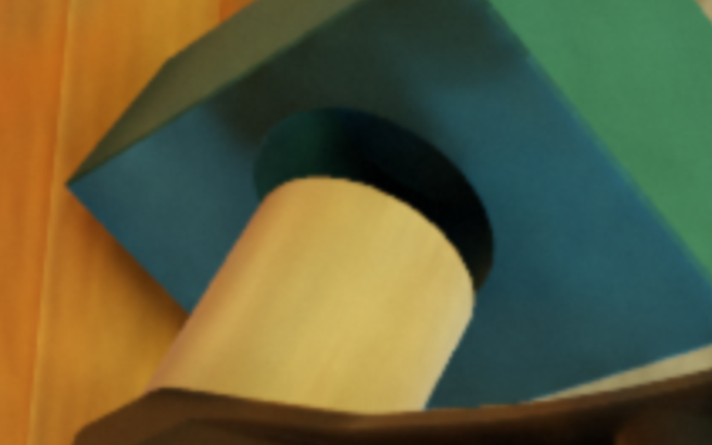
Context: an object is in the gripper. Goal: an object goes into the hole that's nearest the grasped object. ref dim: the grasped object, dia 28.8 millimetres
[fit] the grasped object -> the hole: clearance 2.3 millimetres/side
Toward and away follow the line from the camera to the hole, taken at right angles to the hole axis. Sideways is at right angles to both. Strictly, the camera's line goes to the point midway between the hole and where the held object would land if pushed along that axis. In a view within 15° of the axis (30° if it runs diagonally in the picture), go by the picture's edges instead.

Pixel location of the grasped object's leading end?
(365, 261)

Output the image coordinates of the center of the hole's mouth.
(371, 215)

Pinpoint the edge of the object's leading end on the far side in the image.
(329, 315)

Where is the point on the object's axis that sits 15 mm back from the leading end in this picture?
(313, 352)

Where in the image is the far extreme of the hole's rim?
(327, 284)

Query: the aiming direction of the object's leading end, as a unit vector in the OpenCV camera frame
[0.42, -0.76, 0.50]

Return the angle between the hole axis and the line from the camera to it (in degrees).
49 degrees

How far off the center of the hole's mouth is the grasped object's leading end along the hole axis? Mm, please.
9.9 mm

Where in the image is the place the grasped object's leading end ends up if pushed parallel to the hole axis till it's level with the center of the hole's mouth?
(398, 209)

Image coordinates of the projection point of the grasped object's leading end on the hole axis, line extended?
(337, 266)

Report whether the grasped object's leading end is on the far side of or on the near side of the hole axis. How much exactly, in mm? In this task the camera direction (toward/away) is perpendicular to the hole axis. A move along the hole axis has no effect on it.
near side, 3.7 mm

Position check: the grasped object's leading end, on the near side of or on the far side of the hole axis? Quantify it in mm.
near side, 3.7 mm

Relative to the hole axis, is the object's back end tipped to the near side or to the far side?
far side

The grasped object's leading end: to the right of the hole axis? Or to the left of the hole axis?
right

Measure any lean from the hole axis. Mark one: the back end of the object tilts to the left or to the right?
right

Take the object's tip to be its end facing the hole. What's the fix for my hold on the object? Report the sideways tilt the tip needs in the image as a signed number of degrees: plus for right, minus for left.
2°

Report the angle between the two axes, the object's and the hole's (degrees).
5 degrees
